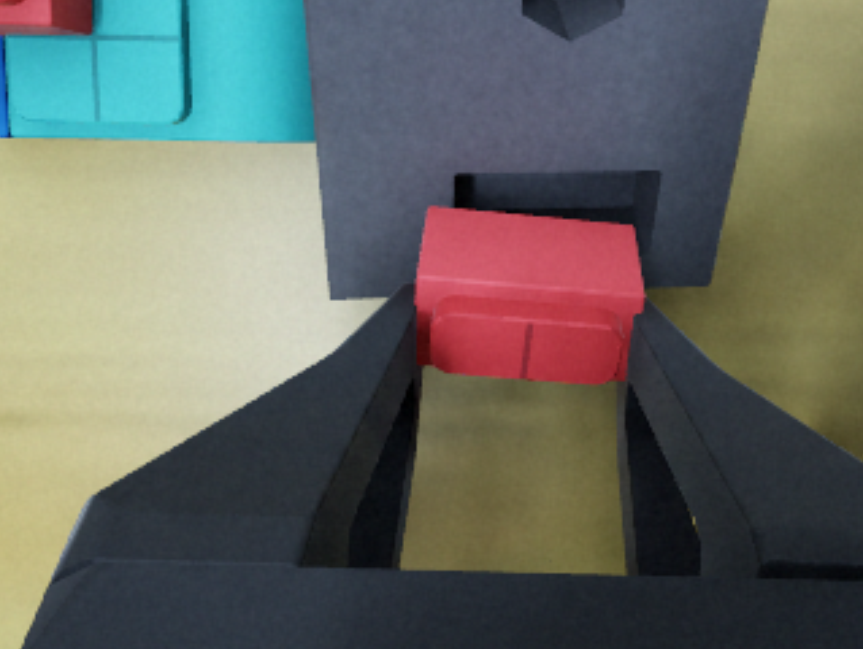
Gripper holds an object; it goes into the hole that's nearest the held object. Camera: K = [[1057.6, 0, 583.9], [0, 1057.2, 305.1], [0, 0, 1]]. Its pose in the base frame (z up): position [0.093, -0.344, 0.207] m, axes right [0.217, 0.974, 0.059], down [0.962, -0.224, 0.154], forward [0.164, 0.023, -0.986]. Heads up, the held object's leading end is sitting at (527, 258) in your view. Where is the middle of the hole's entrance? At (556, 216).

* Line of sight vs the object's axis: 32°
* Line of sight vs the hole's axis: 36°
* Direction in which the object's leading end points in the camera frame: [-0.04, -0.57, 0.82]
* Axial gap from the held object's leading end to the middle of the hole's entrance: 5.8 mm
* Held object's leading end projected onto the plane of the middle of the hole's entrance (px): (522, 237)
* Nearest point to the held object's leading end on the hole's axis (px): (561, 237)
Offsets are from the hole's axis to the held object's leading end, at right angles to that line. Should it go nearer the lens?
Yes
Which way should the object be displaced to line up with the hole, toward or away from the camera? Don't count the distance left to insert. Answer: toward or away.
toward
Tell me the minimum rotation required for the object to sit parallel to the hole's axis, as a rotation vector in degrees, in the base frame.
[-5, 6, 3]
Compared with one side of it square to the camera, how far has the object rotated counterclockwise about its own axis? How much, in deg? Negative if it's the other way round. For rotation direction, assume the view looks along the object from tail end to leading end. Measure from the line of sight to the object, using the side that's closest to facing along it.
-6
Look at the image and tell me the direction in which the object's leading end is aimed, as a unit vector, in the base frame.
[-0.42, 0.11, -0.90]
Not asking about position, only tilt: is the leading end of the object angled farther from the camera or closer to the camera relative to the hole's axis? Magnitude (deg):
Farther, 6°
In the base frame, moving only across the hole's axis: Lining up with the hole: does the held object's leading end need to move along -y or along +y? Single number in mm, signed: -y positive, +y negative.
-5.9
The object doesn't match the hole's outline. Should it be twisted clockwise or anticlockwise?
anticlockwise
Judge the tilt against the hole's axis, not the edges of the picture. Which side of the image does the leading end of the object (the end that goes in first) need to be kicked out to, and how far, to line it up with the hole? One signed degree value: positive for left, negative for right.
6°
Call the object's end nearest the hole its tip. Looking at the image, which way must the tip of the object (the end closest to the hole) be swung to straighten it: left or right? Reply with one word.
left
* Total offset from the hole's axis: 6.4 mm
